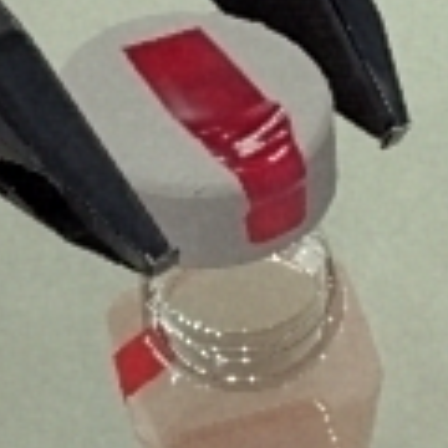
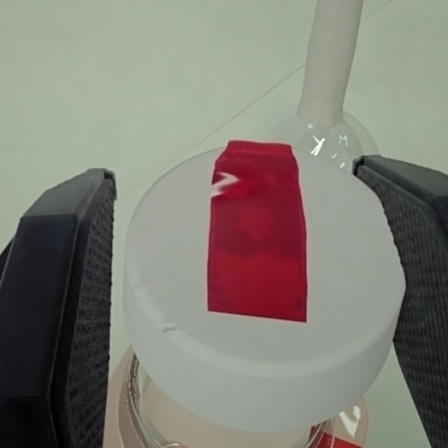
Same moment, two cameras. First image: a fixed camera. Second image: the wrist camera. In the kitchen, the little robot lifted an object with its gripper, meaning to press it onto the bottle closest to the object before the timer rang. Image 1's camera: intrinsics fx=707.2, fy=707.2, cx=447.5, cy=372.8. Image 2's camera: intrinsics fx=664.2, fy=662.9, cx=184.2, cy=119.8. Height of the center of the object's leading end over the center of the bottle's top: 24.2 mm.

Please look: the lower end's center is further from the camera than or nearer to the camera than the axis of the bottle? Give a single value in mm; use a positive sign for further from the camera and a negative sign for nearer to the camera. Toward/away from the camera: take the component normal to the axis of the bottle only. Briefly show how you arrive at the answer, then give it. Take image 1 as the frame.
Image 1: lower end at [209, 168], bottle at [239, 257]
Image 2: lower end at [257, 296], bottle at [228, 368]
Let g be the gap along the axis, d the offset away from image 1's camera, and s the offset to the right in image 1
s ≈ -3.1 mm
In image 1 it looks 14.1 mm out along the axis: 0.62 g + 0.79 d + 0.01 s = 14.1
In image 2 it looks 10.7 mm out along the axis: 0.45 g - 0.82 d + 0.34 s = 10.7
Solving: g = 24.2 mm, d = -1.1 mm
=> -1.1

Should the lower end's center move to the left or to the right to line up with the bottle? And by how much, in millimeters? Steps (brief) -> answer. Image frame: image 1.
Lower end at [209, 168], bottle at [239, 257]
Gap along the axis ≈ 24.2 mm
Pushed straight on, it lands at [223, 263]
Its miss has a component of 17.3 px to the left
Scale that way ≈ 5.51 px/mm
Offset = 17.3 / 5.51 = 3.1 mm
=> 3.1 mm right

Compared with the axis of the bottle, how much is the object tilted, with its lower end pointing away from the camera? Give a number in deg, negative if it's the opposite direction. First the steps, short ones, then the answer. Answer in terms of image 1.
If it were straight, the object would be seen about 45° from end-on
It's seen about 46° from end-on
Its upper end leans 46 - 45 = 1° further from the camera, so its lower end points nearer to the camera
=> -1

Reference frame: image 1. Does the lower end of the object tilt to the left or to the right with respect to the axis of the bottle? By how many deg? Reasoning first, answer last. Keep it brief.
Lower end at [209, 168]
10 mm back along its center line: [201, 118]
If it were straight, that would be at [202, 118]
The difference has a component of 0.3 px to the left
At about 7.16 px/mm, that's 0.3 / 7.16 = 0.0 mm
Its upper end leans asin(0.0 / 10) = 0° that way
=> 0 degrees
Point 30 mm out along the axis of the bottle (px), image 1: [226, 135]
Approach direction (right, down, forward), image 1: [-0.18, 0.49, 0.85]
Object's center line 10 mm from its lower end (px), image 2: [262, 257]
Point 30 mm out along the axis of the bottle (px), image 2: [237, 270]
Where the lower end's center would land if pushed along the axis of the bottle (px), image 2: [247, 372]

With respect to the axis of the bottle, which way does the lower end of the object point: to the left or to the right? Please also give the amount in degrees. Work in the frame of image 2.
0 degrees
